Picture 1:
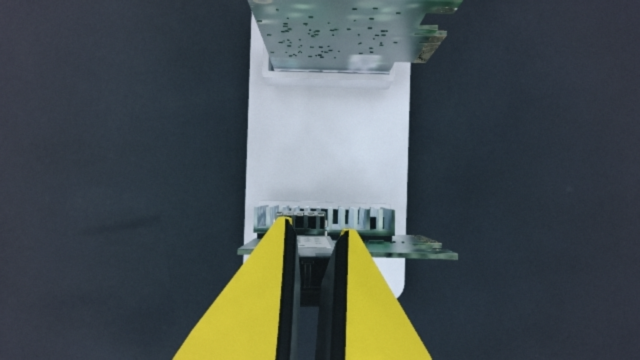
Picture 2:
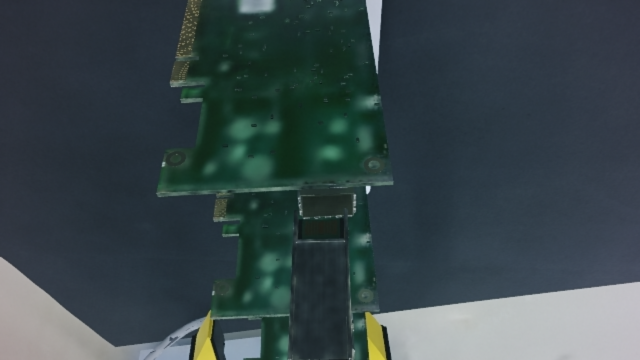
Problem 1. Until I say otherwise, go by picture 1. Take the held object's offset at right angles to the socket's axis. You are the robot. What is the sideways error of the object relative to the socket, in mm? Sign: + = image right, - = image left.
+1.6 mm
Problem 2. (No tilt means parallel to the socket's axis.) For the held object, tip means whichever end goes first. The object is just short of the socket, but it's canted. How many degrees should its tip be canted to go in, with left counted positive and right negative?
-2°
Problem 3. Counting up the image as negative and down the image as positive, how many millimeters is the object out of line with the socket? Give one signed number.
+4.6 mm
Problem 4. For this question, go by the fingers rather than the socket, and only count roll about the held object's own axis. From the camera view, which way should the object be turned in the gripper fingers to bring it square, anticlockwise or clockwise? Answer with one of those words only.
clockwise
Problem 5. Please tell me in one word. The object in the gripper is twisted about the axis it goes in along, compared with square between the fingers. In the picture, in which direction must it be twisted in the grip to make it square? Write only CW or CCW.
CW
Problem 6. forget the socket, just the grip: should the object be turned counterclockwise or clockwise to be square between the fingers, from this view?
clockwise
